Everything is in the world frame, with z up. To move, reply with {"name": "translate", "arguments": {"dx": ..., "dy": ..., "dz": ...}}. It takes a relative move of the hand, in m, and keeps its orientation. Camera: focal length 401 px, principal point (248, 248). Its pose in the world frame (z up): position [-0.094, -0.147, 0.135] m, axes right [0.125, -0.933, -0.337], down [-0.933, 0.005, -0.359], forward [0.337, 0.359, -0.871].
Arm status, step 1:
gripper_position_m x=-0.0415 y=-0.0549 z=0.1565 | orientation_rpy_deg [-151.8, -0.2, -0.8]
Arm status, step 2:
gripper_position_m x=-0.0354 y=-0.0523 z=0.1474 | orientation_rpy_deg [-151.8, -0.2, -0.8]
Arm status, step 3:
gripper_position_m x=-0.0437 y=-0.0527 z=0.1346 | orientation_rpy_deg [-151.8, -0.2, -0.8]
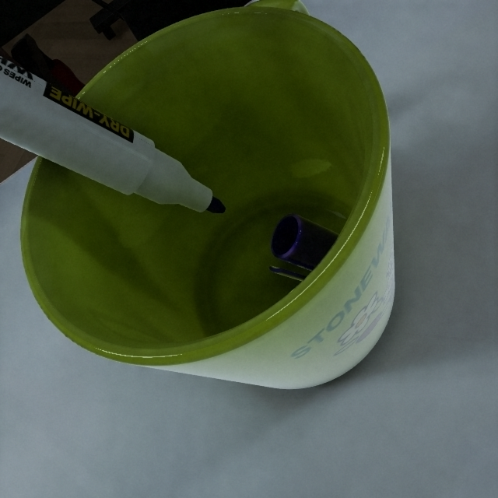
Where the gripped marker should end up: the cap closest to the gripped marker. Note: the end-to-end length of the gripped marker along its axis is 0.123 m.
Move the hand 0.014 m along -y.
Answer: {"name": "translate", "arguments": {"dx": 0.0000, "dy": -0.0140, "dz": 0.0000}}
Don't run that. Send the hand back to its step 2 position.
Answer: {"name": "translate", "arguments": {"dx": 0.0083, "dy": 0.0004, "dz": 0.0128}}
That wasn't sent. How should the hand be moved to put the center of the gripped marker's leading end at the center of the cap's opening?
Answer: {"name": "translate", "arguments": {"dx": -0.0003, "dy": -0.0134, "dz": -0.0187}}
